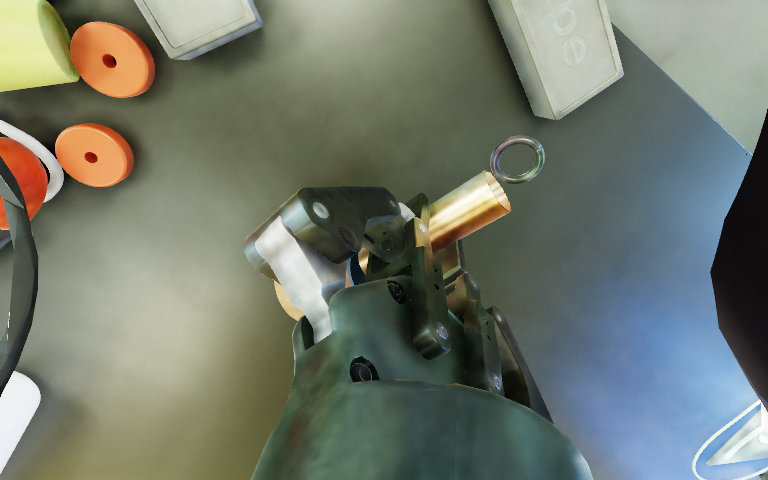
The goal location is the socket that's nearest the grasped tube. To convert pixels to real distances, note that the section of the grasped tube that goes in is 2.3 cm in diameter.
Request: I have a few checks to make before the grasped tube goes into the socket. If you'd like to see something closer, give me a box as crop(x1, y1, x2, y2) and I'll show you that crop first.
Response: crop(300, 140, 550, 390)
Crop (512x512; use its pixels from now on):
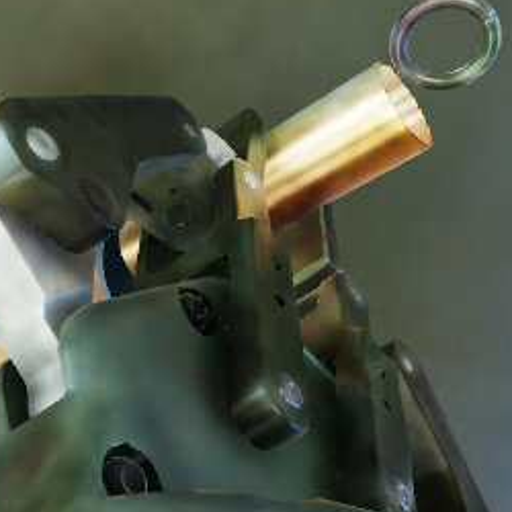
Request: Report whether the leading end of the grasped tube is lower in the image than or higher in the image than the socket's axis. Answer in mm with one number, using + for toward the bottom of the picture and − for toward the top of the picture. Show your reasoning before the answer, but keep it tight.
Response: Leading end at [148, 254], socket at [131, 266]
Gap along the axis ≈ 4.1 mm
Pushed straight in, it lands at [136, 256]
Its miss has a component of 9.4 px toward the top of the picture
Scale that way ≈ 3.46 px/mm
Offset = 9.4 / 3.46 = 2.7 mm
Final answer: -2.7
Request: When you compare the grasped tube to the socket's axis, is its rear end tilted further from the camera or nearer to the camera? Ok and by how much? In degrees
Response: 5 degrees nearer
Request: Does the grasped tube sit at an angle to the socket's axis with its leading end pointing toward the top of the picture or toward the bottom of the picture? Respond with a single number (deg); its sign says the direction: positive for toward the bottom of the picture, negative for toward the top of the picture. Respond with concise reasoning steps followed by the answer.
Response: Leading end at [148, 254]
50 mm back along its center line: [288, 172]
If it were straight, that would be at [313, 230]
The difference has a component of 60.0 px toward the top of the picture
At about 3.93 px/mm, that's 60.0 / 3.93 = 15.3 mm
Its rear end leans asin(15.3 / 50) = 18° that way, so its leading end points toward the bottom of the picture
Final answer: 18
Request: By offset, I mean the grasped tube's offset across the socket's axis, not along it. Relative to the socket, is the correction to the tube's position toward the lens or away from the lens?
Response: Toward the lens
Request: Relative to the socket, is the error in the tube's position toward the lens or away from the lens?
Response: Away from the lens
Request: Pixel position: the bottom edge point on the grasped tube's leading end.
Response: [163, 291]
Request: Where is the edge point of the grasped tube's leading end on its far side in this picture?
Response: [170, 250]
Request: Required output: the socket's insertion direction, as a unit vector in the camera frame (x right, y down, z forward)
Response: [-0.86, 0.16, 0.48]
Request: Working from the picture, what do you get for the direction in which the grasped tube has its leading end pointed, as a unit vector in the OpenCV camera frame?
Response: [-0.73, 0.45, 0.52]
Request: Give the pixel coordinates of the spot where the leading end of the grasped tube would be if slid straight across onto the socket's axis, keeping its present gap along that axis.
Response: [143, 265]
